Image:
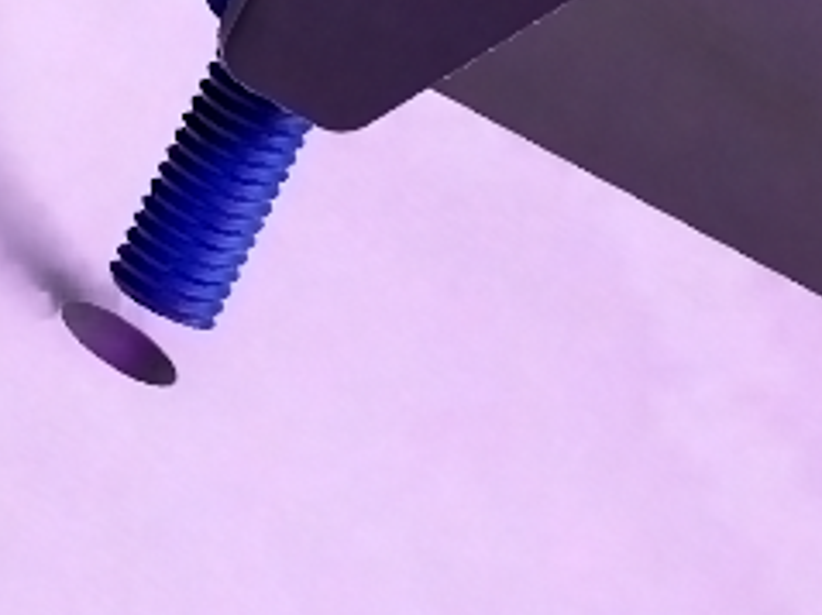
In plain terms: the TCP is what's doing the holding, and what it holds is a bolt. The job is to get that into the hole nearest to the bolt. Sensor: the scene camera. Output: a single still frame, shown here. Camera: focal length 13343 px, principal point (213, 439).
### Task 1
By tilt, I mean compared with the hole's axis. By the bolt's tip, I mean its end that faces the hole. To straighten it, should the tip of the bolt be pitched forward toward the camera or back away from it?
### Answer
The tip should be pitched back away from the camera.
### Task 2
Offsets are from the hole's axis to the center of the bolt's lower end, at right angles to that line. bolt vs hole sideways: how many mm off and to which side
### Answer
1 mm, right
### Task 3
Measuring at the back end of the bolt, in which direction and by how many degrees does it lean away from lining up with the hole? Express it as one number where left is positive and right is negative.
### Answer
+7°
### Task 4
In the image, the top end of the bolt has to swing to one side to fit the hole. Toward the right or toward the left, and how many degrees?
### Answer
Toward the right, 7°
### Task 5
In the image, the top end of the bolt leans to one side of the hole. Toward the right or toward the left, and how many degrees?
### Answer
Toward the left, 7°
